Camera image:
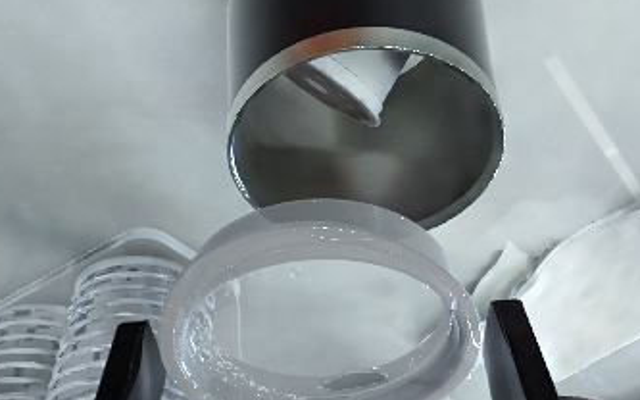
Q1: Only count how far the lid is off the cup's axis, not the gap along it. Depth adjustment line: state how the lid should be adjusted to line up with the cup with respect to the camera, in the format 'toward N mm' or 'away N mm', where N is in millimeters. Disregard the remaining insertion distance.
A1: toward 16.1 mm
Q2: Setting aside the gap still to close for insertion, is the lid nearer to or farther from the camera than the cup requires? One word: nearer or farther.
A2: farther
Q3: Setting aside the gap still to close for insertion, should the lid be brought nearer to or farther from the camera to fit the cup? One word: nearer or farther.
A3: nearer
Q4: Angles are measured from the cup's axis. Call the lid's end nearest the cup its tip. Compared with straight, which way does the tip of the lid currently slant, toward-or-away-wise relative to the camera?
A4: Away from the camera
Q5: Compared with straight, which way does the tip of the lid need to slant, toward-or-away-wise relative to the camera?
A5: Toward the camera
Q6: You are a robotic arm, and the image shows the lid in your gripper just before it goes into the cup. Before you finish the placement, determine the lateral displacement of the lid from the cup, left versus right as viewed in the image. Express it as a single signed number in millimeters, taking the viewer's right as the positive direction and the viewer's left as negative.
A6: -13.7 mm
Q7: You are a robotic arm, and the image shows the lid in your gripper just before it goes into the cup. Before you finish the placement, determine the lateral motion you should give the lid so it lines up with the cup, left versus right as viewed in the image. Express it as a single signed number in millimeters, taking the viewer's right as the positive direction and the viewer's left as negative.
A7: +13.7 mm
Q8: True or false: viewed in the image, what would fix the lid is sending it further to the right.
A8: True
